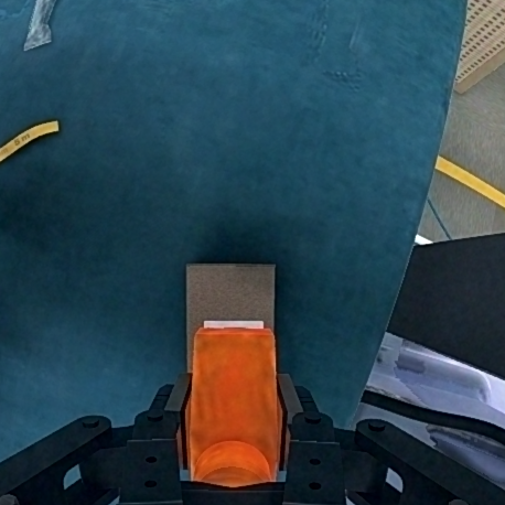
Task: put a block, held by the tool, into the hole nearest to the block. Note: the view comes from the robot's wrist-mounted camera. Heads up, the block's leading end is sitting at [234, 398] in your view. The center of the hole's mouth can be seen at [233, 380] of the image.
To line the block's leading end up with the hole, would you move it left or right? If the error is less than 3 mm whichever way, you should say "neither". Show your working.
Leading end at [234, 398], hole at [233, 380]
Gap along the axis ≈ 61.4 mm
Pushed straight in, it lands at [234, 366]
Its miss has a component of 0.9 px right
Scale that way ≈ 1.71 px/mm
Offset = 0.9 / 1.71 = 0.5 mm
Answer: neither

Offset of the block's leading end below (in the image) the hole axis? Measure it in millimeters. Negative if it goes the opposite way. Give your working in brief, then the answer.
Leading end at [234, 398], hole at [233, 380]
Gap along the axis ≈ 61.4 mm
Pushed straight in, it lands at [234, 366]
Its miss has a component of 13.2 px toward the top of the picture
Scale that way ≈ 1.66 px/mm
Offset = 13.2 / 1.66 = 8.0 mm
Answer: -8.0

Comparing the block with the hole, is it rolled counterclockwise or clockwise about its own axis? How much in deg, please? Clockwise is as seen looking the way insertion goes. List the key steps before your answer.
Across its leading end, its midline runs from [200, 398] to [268, 398]
Matched to the hole, that would run from [200, 398] to [268, 398]
So it's rolled about 0°
Answer: 0°

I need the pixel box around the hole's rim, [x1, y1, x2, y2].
[206, 327, 260, 429]

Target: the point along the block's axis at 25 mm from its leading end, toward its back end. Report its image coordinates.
[233, 418]

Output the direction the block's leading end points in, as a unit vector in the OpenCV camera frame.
[-0.03, -0.12, 0.99]

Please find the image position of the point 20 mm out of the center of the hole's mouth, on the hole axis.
[233, 389]

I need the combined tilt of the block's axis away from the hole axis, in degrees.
0
